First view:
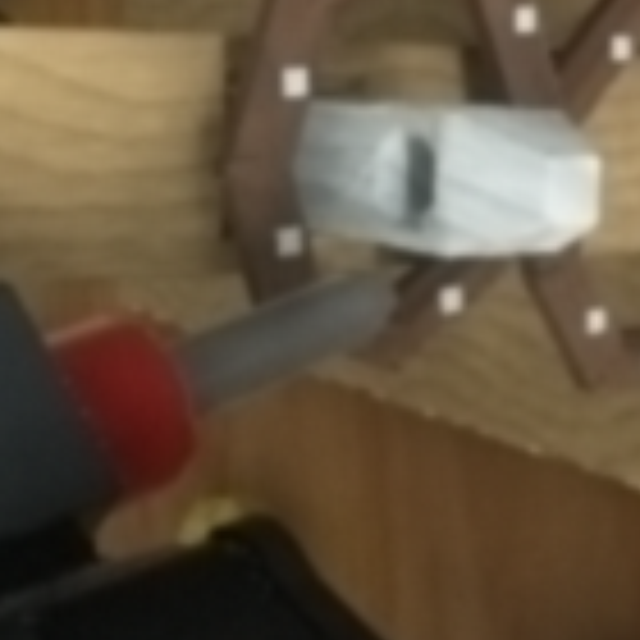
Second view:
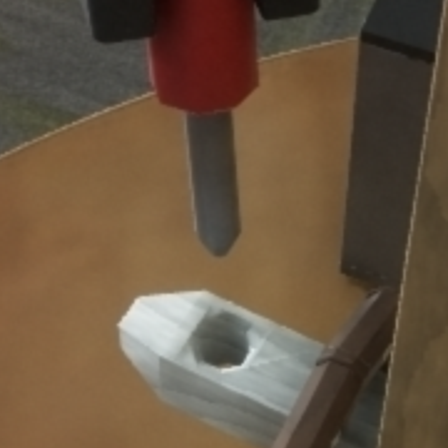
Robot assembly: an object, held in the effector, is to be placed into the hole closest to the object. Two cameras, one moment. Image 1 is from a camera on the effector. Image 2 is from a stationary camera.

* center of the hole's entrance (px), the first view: (404, 176)
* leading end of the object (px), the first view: (387, 294)
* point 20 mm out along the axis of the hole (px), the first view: (212, 179)
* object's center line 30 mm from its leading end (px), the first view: (110, 412)
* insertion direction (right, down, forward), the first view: [0.86, -0.01, 0.51]
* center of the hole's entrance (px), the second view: (224, 342)
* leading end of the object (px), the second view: (220, 252)
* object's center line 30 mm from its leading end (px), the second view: (203, 67)
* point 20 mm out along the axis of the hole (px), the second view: (222, 260)
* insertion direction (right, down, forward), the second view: [-0.07, 0.52, 0.85]
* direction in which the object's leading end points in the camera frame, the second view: [0.00, 0.74, 0.68]
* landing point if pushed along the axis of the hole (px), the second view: (220, 276)
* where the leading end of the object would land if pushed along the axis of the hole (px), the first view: (440, 290)

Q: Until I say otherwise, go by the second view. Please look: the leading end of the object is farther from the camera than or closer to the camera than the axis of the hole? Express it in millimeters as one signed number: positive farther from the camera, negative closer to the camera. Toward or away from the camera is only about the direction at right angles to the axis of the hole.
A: +11

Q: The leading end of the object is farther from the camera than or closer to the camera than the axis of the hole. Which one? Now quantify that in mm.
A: farther, 11 mm

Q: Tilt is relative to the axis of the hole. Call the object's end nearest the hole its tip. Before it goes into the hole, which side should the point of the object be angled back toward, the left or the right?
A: It should be angled back toward the left.

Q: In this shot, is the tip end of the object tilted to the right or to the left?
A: It's tilted to the right.

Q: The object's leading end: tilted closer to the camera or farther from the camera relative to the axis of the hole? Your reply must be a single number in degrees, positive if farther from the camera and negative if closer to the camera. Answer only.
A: -16.5

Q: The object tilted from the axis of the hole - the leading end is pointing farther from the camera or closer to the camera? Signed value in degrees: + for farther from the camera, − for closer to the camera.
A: -16.5
